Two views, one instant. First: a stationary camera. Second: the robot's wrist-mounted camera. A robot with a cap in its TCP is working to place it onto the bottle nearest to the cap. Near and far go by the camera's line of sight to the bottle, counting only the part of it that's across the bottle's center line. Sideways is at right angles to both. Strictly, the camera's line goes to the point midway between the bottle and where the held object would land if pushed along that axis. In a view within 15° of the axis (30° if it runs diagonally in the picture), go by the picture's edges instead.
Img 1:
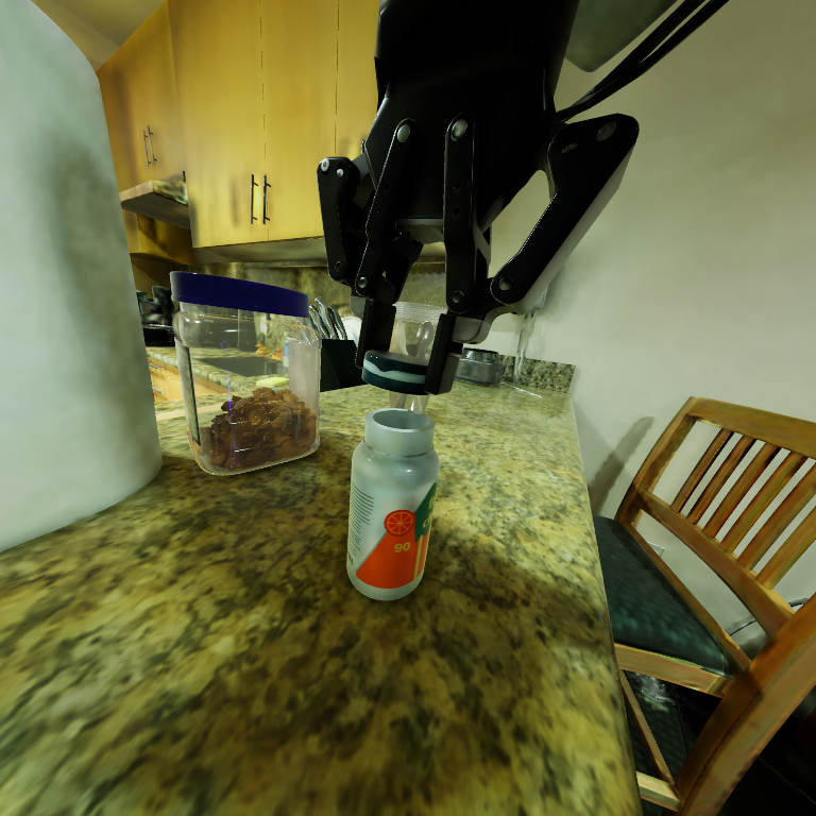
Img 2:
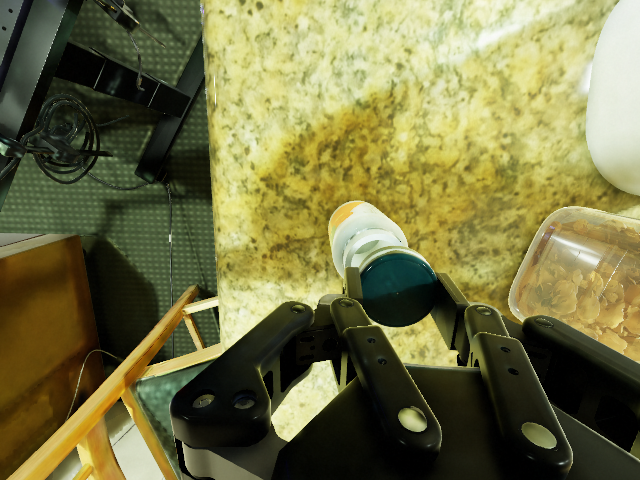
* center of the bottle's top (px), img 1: (401, 418)
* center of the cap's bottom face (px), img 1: (398, 383)
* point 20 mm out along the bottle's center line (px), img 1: (405, 382)
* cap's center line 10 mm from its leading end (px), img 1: (402, 365)
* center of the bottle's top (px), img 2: (377, 265)
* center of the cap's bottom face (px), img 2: (393, 281)
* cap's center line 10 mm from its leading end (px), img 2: (396, 289)
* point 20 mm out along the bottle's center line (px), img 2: (384, 278)
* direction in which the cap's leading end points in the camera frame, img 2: [0.08, -0.29, 0.95]
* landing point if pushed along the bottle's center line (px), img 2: (386, 269)
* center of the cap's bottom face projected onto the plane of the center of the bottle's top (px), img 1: (395, 415)
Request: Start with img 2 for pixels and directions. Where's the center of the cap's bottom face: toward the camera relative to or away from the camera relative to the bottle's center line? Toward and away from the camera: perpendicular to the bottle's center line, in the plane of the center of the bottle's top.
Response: away
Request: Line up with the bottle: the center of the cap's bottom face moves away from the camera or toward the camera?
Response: toward
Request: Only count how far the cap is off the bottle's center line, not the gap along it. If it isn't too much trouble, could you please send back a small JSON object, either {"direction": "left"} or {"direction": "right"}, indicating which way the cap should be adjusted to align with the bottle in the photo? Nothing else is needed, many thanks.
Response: {"direction": "left"}
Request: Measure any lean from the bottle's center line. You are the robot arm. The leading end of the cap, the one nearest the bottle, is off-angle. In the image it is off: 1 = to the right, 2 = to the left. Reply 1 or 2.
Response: 1
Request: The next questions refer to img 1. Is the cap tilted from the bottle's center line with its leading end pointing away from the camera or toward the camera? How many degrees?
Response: away, 0.5 degrees
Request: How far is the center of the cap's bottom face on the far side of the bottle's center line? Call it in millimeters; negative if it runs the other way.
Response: 4.8
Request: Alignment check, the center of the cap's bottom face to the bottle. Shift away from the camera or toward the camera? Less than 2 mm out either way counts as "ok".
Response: toward
